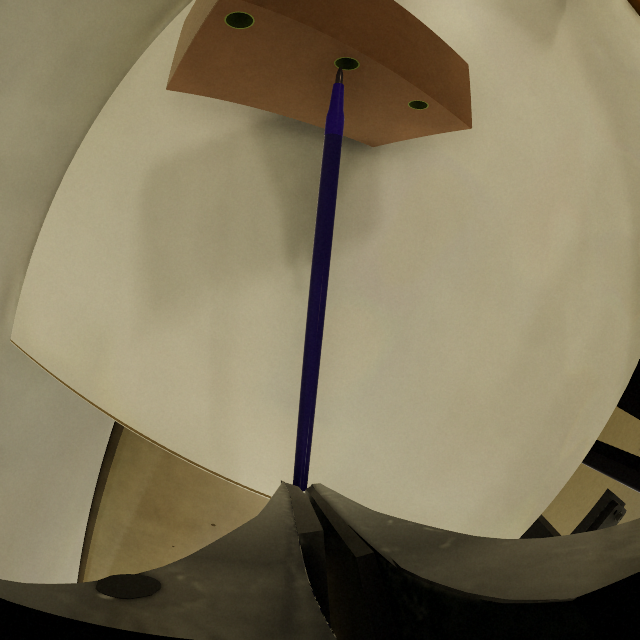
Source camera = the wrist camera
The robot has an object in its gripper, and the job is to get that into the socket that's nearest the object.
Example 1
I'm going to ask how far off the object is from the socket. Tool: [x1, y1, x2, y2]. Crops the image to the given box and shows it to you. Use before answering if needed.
[250, 20, 400, 170]
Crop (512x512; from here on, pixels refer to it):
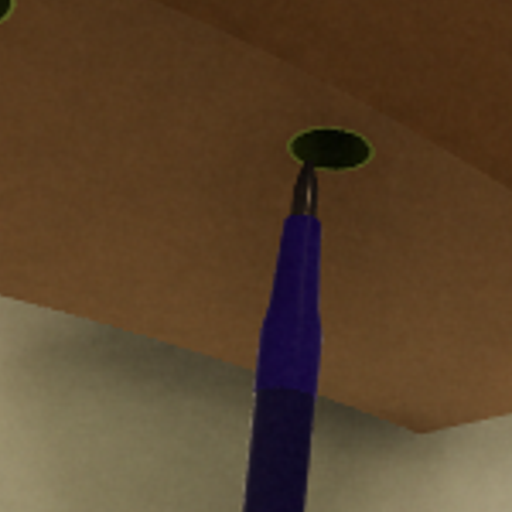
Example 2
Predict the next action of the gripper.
Shift the object 1 mm right and 2 mm away from the camera. Then guide it straight in.
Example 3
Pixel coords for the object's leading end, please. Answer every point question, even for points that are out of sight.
[308, 162]
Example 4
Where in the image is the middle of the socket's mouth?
[330, 149]
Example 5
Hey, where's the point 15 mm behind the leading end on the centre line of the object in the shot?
[290, 339]
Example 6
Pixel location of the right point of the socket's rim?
[370, 153]
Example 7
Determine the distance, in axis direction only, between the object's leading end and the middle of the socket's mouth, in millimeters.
3
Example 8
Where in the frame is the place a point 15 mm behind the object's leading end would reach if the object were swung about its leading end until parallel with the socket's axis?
[295, 339]
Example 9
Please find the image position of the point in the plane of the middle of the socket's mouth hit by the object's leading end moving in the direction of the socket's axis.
[311, 133]
